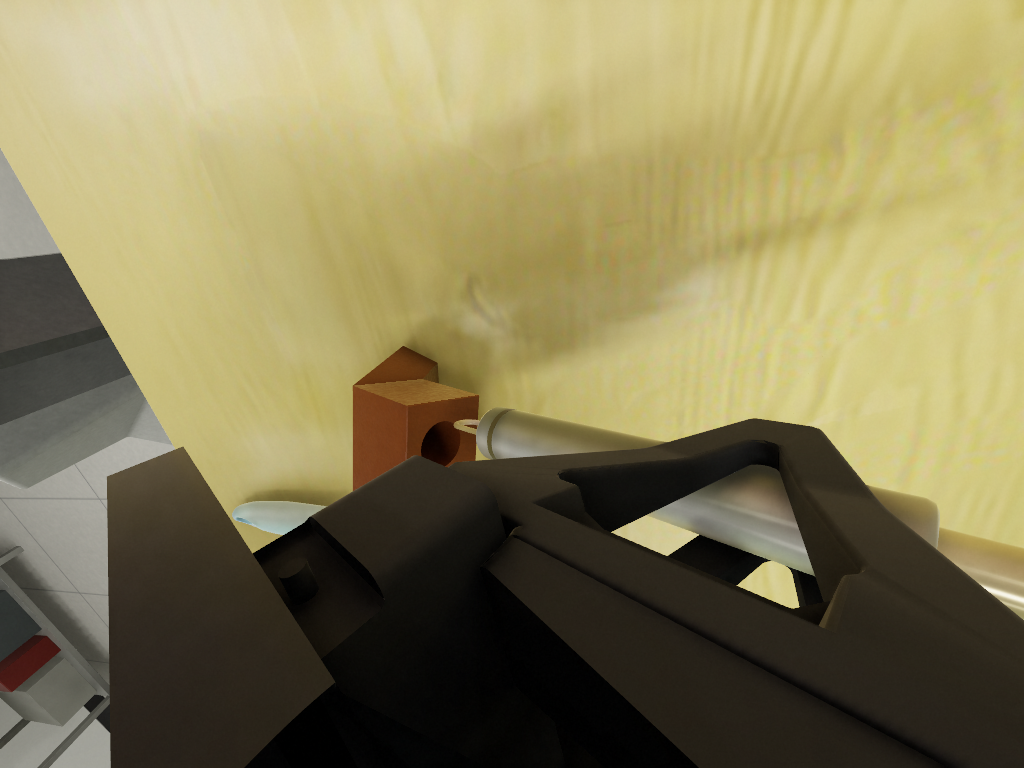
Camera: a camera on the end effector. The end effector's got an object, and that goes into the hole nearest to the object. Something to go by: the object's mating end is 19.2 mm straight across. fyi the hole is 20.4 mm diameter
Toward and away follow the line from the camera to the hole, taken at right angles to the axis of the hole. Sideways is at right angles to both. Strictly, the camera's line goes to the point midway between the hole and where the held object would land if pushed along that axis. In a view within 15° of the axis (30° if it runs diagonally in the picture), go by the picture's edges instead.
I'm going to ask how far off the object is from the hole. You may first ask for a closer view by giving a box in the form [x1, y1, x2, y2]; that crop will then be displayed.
[380, 310, 600, 530]
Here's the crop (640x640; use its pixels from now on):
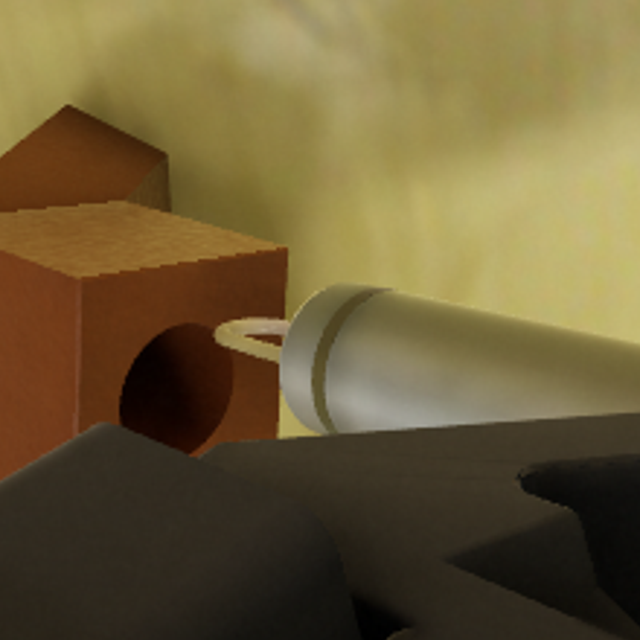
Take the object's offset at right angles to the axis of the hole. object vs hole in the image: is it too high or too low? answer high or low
high
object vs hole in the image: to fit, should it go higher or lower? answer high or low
low
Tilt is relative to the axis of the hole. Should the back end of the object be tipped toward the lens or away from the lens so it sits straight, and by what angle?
Away from the lens, 5°
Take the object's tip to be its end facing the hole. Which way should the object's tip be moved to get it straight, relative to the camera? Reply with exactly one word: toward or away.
toward
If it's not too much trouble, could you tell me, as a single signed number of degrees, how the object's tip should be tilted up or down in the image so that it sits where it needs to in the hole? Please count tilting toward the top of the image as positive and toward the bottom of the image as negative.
+2°
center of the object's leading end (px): (232, 326)
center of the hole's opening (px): (179, 392)
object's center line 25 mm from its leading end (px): (357, 362)
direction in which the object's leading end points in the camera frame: [-0.70, -0.11, 0.71]
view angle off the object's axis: 39 deg
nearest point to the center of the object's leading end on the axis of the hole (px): (220, 410)
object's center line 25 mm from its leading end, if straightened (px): (365, 374)
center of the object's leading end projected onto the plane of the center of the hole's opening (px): (190, 311)
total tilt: 5 deg
